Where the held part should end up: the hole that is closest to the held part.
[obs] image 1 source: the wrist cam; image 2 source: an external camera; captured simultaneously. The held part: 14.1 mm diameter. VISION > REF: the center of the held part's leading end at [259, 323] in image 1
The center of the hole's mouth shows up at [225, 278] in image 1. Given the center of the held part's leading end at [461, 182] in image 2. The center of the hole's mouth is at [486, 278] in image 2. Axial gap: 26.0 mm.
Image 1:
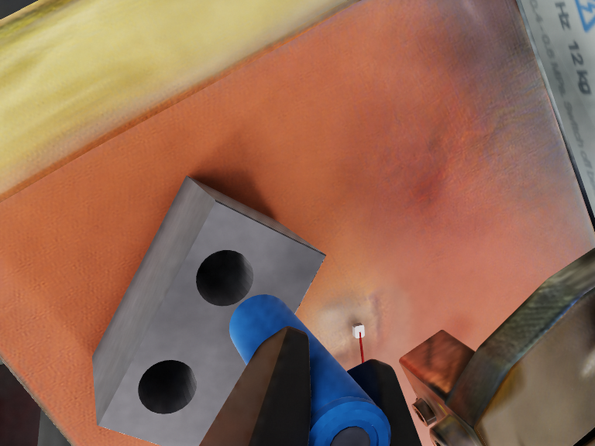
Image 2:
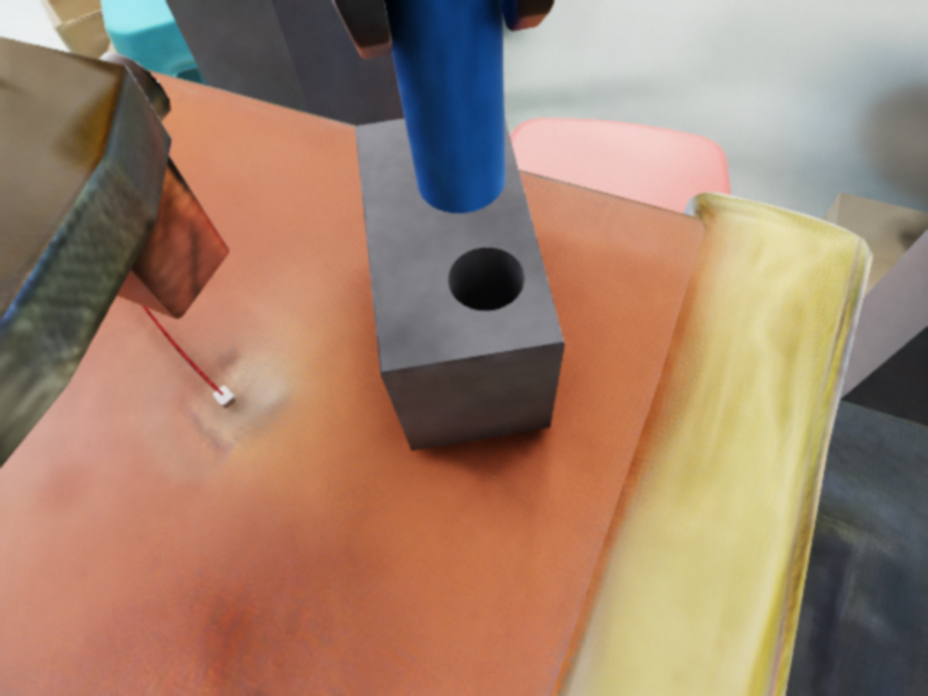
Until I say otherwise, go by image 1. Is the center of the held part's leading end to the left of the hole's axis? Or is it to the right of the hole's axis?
Right

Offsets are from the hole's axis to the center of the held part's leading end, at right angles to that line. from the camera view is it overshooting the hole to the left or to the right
to the right

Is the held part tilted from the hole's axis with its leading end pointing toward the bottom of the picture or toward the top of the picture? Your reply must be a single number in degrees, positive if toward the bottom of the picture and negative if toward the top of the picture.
-1

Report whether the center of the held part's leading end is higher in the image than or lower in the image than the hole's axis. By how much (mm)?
Lower, 2.8 mm
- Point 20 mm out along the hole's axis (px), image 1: [244, 303]
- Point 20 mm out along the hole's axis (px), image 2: [482, 211]
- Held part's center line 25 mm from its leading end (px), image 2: [447, 43]
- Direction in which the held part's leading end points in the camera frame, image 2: [0.07, 0.48, 0.88]
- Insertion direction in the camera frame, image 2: [0.06, 0.47, 0.88]
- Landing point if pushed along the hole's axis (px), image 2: [469, 274]
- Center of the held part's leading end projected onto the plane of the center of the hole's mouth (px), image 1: [232, 288]

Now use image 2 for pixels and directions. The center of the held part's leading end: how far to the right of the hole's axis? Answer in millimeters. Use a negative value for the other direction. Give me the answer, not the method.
-3.2
